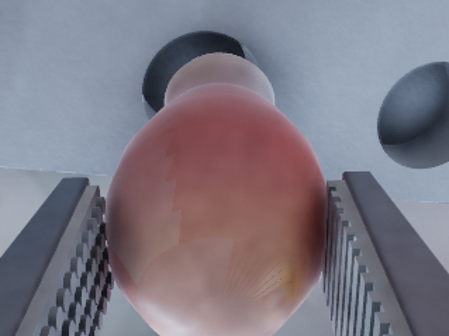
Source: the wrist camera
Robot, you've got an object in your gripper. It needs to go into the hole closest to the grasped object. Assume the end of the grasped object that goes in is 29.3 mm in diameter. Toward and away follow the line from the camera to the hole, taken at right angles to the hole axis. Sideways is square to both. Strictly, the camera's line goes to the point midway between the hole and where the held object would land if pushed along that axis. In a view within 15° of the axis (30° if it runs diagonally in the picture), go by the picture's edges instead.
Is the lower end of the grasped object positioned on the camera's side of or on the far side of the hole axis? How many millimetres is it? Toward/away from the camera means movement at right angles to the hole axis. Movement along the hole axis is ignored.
Far side, 2 mm
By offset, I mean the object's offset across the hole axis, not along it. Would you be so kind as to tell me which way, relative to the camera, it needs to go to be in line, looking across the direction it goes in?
Toward the camera
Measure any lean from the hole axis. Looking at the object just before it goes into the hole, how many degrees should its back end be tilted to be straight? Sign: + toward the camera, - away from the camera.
+4°
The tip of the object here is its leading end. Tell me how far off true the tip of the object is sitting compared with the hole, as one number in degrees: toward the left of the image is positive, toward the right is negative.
-14°
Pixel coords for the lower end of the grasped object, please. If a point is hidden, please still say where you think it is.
(219, 100)
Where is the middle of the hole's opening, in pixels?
(203, 92)
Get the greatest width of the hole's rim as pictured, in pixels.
122 px
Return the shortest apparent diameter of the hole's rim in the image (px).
115 px
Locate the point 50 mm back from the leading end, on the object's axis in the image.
(218, 220)
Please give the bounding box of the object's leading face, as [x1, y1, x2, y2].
[167, 51, 271, 144]
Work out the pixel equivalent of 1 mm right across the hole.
3.8
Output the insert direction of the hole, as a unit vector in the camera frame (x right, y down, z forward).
[-0.14, -0.41, 0.90]
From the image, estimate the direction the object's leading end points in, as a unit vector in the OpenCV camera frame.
[0.04, -0.57, 0.82]
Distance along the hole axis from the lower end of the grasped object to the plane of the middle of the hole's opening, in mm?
7 mm
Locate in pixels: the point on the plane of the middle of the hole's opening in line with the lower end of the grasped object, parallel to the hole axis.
(214, 92)
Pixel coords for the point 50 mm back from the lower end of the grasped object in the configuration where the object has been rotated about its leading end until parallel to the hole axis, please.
(266, 177)
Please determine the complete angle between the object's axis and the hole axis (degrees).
14°
